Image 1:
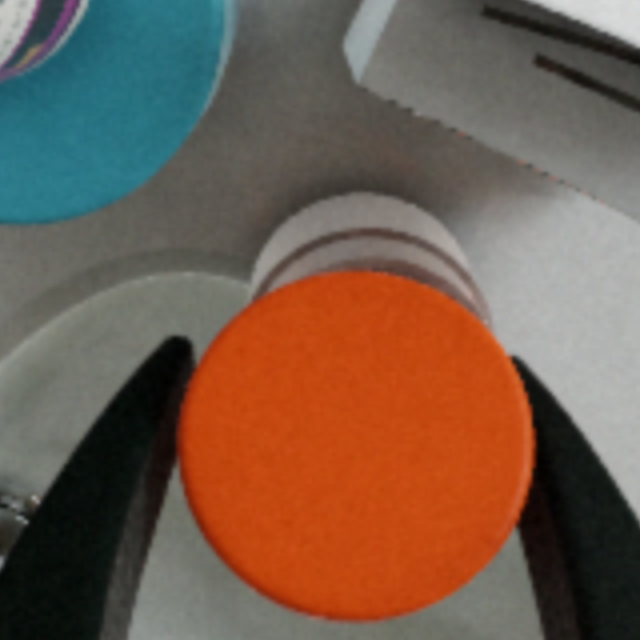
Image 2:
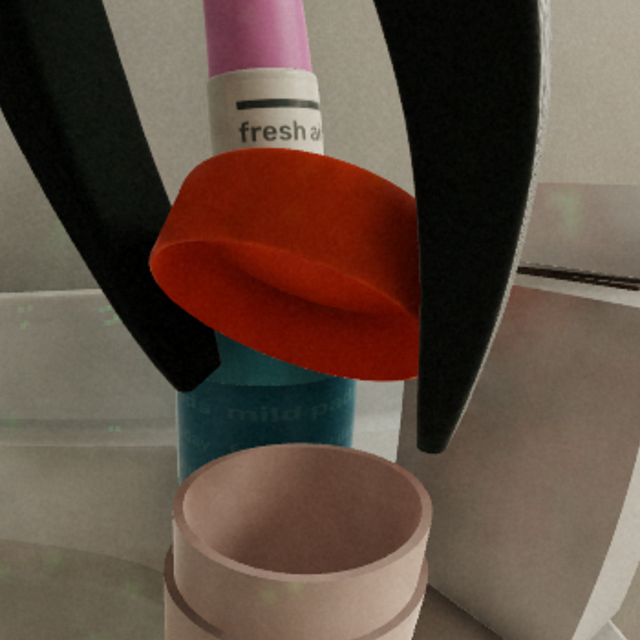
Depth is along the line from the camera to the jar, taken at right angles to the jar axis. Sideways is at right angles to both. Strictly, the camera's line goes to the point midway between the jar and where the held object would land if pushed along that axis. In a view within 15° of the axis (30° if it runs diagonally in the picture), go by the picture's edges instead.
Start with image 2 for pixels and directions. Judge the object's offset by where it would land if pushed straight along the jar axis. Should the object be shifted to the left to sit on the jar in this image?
No
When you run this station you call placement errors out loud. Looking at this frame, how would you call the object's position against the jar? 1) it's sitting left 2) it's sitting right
1
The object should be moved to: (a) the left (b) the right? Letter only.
b
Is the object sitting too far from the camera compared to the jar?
Yes
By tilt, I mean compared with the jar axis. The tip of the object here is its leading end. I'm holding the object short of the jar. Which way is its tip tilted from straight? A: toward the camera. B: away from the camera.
A
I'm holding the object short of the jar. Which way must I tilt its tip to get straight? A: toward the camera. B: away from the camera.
B
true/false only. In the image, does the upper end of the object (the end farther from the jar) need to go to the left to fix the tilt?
true
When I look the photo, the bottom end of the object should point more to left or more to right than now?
right
